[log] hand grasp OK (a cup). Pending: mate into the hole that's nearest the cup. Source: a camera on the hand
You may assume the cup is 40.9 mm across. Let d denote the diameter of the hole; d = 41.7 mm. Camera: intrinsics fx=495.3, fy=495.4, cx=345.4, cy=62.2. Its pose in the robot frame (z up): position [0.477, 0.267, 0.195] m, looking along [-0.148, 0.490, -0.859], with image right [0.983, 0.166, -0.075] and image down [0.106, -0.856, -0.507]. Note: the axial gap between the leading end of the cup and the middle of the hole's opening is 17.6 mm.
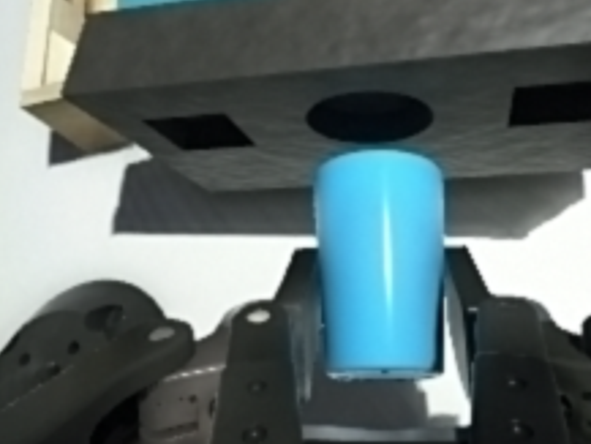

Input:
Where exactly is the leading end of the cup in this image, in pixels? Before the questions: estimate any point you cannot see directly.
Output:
(377, 179)
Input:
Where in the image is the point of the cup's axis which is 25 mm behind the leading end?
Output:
(380, 259)
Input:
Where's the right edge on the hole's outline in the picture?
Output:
(433, 119)
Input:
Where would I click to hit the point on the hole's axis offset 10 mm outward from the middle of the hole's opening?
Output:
(370, 149)
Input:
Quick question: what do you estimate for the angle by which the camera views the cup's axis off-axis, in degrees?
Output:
66
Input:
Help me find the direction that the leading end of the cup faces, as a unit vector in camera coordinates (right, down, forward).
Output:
[0.00, -0.79, 0.61]
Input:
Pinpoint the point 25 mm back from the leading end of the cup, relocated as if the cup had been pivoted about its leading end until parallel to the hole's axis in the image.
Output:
(379, 262)
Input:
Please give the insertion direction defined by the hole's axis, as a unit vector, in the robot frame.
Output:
[-0.16, 0.99, 0.00]
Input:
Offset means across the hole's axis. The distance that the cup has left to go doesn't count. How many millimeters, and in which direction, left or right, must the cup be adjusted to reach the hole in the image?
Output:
2 mm, left
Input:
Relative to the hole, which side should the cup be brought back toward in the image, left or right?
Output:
Left
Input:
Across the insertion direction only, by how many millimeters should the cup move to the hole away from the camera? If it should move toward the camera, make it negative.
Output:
-7 mm
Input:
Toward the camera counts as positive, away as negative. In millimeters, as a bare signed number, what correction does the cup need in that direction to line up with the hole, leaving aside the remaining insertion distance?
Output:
7
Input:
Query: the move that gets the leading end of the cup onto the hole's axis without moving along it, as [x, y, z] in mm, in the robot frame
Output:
[-1.9, -0.3, 6.7]
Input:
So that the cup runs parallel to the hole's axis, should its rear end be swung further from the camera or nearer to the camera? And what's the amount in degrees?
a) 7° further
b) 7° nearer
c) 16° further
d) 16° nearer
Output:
a
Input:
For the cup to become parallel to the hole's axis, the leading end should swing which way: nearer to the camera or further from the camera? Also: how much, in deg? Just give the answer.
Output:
7° nearer
